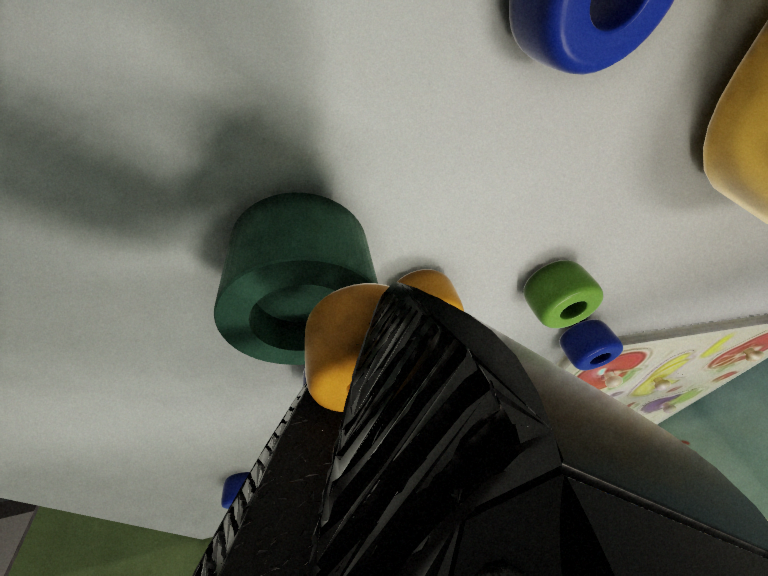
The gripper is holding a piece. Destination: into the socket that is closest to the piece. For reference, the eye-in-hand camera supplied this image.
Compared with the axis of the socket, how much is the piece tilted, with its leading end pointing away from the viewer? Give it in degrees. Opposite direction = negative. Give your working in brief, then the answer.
Leading end at (361, 317)
10 mm back along its center line: (367, 351)
If it were straight, that would be at (368, 351)
The difference has a component of 0.3 px away from the viewer
At about 2.43 px/mm, that's 0.3 / 2.43 = 0.1 mm
Its tail end leans asin(0.1 / 10) = 1° that way, so its leading end points toward the viewer
So: -1

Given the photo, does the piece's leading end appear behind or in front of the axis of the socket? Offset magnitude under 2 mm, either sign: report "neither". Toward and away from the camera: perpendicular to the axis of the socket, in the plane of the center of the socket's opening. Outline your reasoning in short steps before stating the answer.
Leading end at (361, 317), socket at (304, 321)
Gap along the axis ≈ 8.8 mm
Pushed straight in, it lands at (357, 292)
Its miss has a component of 22.7 px toward the viewer
Scale that way ≈ 2.39 px/mm
Offset = 22.7 / 2.39 = 9.5 mm
So: in front
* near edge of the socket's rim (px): (296, 284)
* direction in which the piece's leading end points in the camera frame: [-0.18, -0.72, 0.67]
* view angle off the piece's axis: 52°
